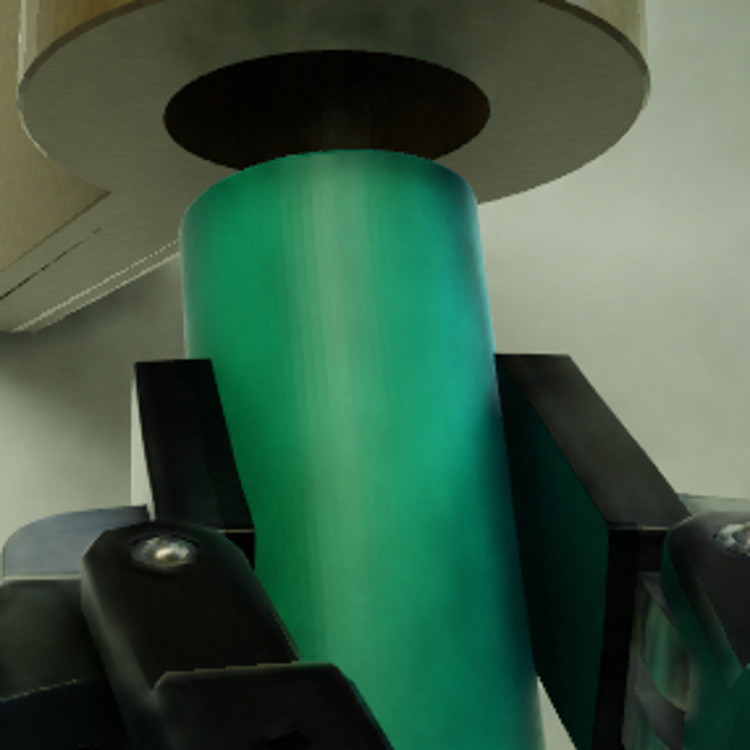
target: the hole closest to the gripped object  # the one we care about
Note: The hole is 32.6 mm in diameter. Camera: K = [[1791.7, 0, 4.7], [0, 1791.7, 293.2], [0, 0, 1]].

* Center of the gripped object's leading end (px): (325, 218)
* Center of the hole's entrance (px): (324, 119)
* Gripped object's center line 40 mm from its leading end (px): (365, 613)
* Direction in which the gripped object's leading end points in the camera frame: [-0.02, -0.91, 0.41]
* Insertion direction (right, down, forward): [0.04, -0.95, 0.30]
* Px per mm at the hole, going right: 10.0
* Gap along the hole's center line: 10.7 mm
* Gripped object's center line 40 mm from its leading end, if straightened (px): (329, 622)
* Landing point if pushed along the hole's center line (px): (324, 119)

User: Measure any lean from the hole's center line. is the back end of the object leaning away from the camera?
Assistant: no

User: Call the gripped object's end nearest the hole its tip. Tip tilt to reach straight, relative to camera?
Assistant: 6° toward the camera.
